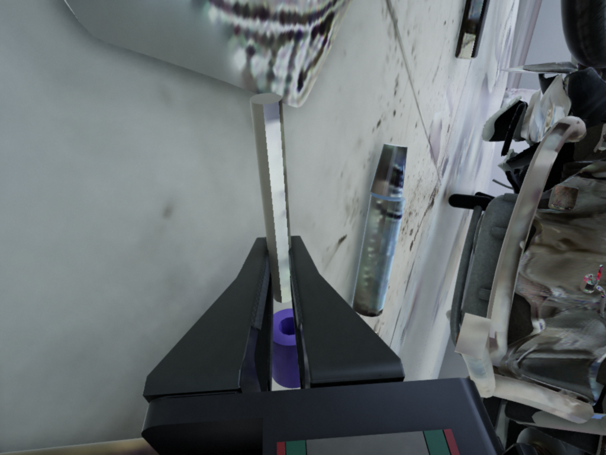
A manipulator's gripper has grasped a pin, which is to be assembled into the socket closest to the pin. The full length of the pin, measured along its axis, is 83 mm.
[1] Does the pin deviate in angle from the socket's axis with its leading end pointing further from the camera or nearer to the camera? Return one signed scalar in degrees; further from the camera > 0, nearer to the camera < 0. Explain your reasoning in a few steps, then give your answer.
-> If it were straight, the pin would be seen about 49° from end-on
It's seen about 41° from end-on
Its back end leans 49 - 41 = 8° nearer to the camera, so its leading end points further from the camera
Answer: 8
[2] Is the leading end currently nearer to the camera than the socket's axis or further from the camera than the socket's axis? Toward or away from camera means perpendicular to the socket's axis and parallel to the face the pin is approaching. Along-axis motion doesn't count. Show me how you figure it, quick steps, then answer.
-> Leading end at (283, 294), socket at (290, 325)
Gap along the axis ≈ 16.4 mm
Pushed straight in, it lands at (285, 322)
Its miss has a component of 4.1 px further from the camera
Scale that way ≈ 1.65 px/mm
Offset = 4.1 / 1.65 = 2.5 mm
Answer: further
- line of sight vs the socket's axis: 44°
